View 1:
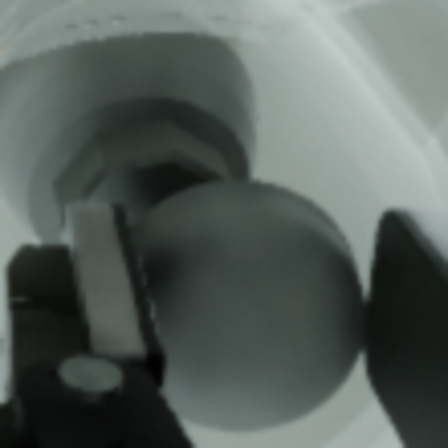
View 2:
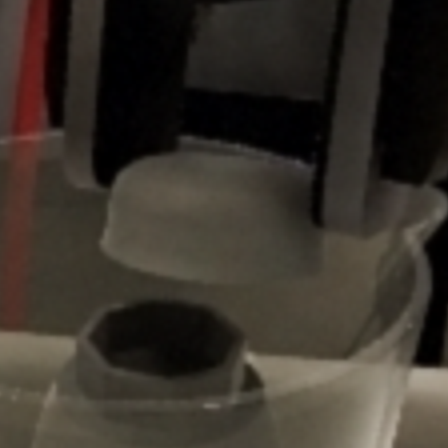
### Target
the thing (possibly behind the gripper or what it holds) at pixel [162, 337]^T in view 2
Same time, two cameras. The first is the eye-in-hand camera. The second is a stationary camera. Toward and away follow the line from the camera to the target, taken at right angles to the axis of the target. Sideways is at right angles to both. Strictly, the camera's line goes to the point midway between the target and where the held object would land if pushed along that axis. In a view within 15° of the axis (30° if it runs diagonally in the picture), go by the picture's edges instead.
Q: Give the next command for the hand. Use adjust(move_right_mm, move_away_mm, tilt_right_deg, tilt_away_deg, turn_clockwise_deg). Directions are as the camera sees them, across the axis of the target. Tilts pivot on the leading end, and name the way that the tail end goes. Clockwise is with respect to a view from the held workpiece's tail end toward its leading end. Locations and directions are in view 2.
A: adjust(-6.4, 2.0, -1, -11, 0)
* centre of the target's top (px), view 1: [150, 229]
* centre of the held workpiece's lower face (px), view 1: [231, 294]
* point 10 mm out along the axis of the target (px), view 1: [167, 277]
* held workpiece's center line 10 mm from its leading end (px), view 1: [248, 337]
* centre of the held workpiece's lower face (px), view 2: [215, 250]
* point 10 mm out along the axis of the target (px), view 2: [165, 272]
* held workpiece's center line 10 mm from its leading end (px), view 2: [222, 174]
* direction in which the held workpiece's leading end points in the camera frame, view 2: [-0.15, 0.95, 0.26]
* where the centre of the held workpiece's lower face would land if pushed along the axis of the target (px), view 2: [207, 347]
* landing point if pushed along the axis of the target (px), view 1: [202, 222]
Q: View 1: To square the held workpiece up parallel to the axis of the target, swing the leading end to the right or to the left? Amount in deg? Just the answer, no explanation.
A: 0°
